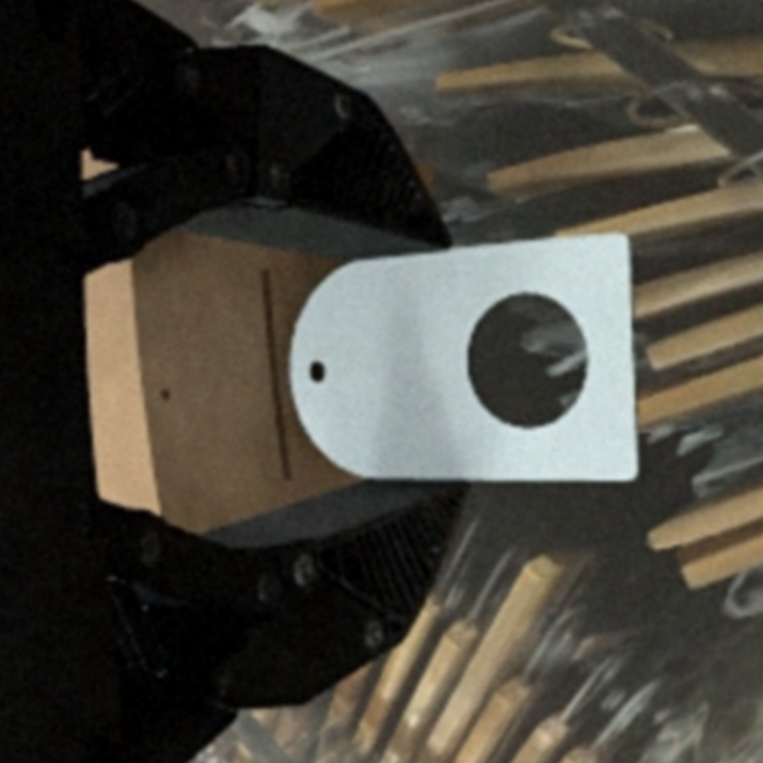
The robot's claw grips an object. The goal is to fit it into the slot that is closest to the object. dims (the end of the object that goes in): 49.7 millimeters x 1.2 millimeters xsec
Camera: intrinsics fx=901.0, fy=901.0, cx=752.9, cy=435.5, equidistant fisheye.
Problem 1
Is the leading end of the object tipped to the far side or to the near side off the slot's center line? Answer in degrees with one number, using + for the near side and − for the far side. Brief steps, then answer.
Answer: If it were straight, the object would be seen about 44° from end-on
It's seen about 49° from end-on
Its tail end leans 49 - 44 = 5° to the far side, so its leading end points to the near side
=> 5
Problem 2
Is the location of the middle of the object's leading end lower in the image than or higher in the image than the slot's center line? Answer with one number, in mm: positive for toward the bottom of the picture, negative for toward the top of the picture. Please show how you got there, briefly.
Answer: Leading end at [291, 373], slot at [274, 374]
Gap along the axis ≈ 1.5 mm
Pushed straight in, it lands at [287, 373]
Its miss has a component of 0.1 px toward the top of the picture
Scale that way ≈ 4.19 px/mm
Offset = 0.1 / 4.19 = 0.0 mm
=> 0.0
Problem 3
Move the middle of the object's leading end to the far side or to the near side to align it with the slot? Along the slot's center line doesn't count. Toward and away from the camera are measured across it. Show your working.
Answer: Leading end at [291, 373], slot at [274, 374]
Gap along the axis ≈ 1.5 mm
Pushed straight in, it lands at [287, 373]
Its miss has a component of 13.2 px to the far side
Scale that way ≈ 2.91 px/mm
Offset = 13.2 / 2.91 = 4.5 mm
=> near side
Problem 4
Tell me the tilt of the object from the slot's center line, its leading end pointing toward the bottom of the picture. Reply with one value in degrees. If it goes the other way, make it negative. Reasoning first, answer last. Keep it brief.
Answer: Leading end at [291, 373]
50 mm back along its center line: [466, 363]
If it were straight, that would be at [454, 361]
The difference has a component of 3.0 px toward the bottom of the picture
At about 4.7 px/mm, that's 3.0 / 4.7 = 0.6 mm
Its tail end leans asin(0.6 / 50) = 1° that way, so its leading end points toward the top of the picture
=> -1
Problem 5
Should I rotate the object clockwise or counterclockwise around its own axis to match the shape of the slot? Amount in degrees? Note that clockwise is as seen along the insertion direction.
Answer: counterclockwise, 4°
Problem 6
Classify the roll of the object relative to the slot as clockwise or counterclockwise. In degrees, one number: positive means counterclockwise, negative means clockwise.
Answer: -4
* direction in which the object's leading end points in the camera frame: [-0.98, 0.01, 0.20]
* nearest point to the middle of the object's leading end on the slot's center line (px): [278, 374]
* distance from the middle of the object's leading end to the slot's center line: 4.5 mm
